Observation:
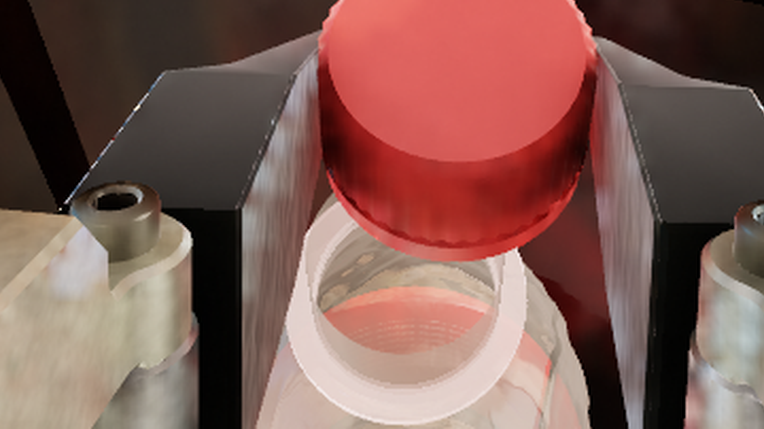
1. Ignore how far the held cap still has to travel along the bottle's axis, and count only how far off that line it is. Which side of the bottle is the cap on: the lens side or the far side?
the far side

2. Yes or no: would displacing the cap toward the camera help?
Yes

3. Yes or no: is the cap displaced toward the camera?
No

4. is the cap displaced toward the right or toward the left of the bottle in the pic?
toward the right

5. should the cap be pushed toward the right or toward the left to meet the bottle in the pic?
toward the left

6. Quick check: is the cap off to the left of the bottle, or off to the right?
It's off to the right.
